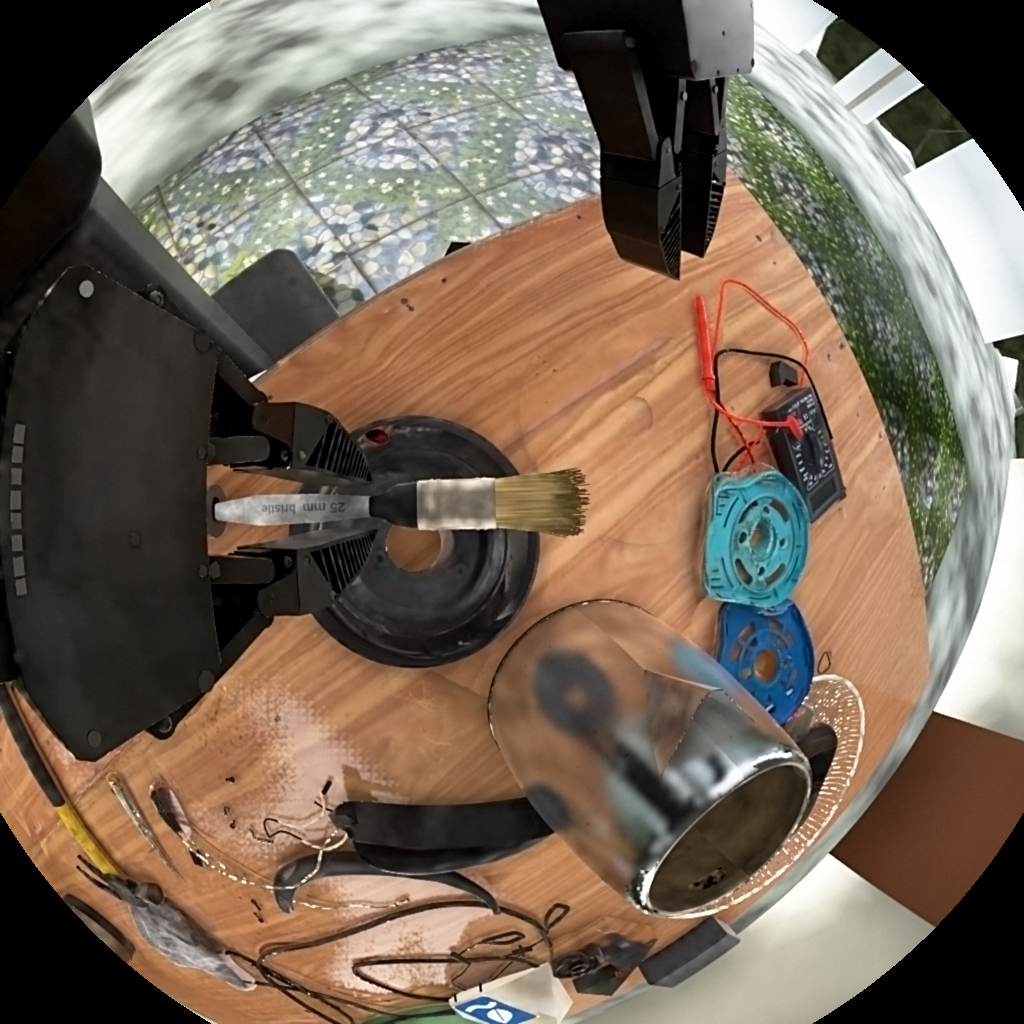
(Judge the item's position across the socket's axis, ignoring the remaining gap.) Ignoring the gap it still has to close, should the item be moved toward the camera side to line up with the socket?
No
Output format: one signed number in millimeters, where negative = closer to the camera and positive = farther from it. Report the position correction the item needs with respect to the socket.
7.0
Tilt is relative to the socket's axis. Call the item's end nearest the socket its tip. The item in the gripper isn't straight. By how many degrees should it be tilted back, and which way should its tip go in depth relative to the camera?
14°, tip toward the camera
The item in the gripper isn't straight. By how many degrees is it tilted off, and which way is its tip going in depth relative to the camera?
14°, tip away from the camera
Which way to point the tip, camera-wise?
Toward the camera.
